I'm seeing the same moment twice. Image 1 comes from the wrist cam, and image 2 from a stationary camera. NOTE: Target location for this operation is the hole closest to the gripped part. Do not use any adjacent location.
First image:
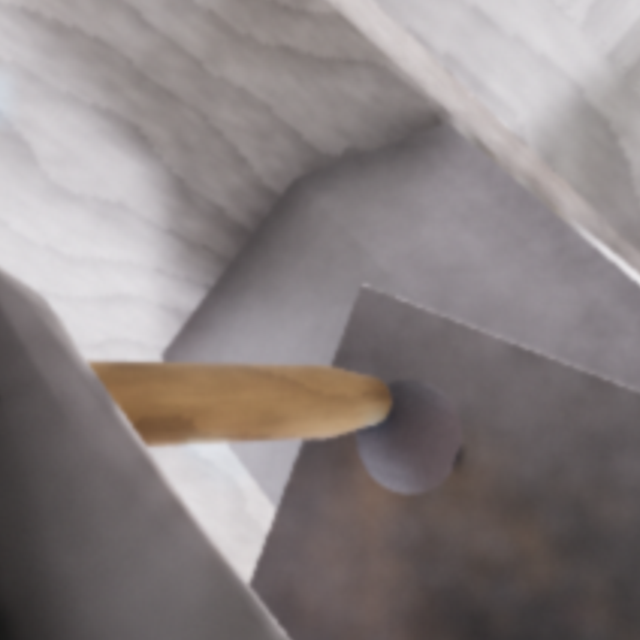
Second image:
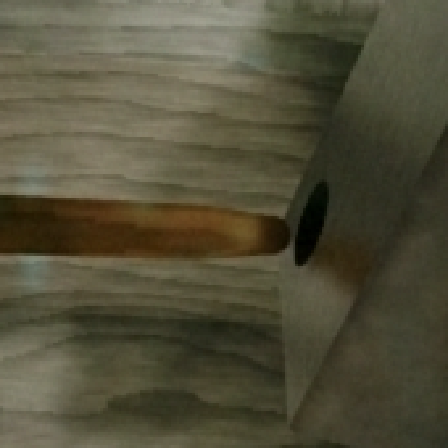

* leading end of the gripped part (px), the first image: [378, 400]
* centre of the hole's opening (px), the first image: [409, 436]
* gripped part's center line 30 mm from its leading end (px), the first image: [149, 403]
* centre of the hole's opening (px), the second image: [311, 222]
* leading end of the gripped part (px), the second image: [290, 236]
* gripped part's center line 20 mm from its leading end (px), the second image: [65, 226]
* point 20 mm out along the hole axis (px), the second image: [90, 155]
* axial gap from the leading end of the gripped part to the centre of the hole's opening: 1 mm
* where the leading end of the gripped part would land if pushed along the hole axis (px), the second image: [298, 238]
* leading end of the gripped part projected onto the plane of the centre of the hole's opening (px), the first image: [381, 401]
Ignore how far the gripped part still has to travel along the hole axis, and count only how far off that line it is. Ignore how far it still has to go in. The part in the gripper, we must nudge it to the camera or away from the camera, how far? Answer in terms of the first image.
To the camera, 3 mm.
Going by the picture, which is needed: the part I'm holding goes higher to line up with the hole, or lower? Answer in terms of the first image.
lower
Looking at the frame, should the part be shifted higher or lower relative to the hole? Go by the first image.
Lower
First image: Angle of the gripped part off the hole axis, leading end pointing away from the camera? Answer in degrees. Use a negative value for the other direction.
-9
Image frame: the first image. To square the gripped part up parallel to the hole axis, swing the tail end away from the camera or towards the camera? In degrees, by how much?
towards, 9 deg
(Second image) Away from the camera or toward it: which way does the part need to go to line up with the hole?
toward
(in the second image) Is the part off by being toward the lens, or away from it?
Away from the lens, 3 mm.
